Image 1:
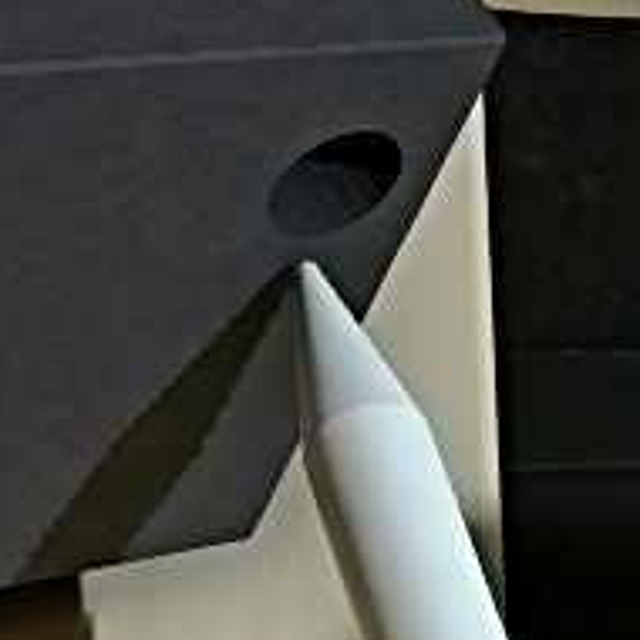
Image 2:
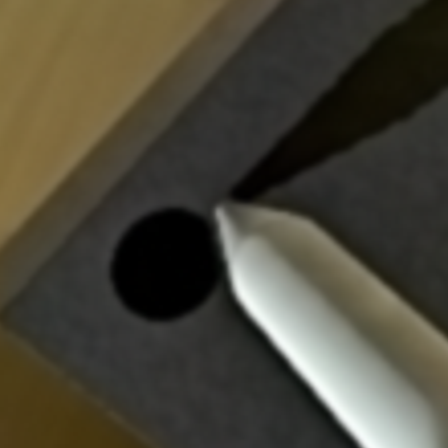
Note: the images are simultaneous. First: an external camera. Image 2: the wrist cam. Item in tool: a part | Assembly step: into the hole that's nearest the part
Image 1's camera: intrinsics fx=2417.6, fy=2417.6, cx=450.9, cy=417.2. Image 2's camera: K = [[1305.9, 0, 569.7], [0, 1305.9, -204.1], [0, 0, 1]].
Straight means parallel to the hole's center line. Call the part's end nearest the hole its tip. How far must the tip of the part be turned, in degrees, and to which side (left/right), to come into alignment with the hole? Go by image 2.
8 degrees, right
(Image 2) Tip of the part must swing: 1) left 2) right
2
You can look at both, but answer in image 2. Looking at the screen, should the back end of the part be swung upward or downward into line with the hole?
upward
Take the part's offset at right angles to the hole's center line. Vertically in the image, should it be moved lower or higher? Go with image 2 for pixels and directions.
Lower
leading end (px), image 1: [303, 266]
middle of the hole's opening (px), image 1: [335, 185]
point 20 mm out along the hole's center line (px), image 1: [466, 400]
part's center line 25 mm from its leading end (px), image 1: [398, 538]
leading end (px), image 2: [224, 208]
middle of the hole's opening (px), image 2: [168, 264]
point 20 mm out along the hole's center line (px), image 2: [196, 309]
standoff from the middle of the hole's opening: 0.0010 m
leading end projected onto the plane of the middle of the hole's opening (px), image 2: [222, 206]
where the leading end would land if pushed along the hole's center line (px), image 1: [297, 255]
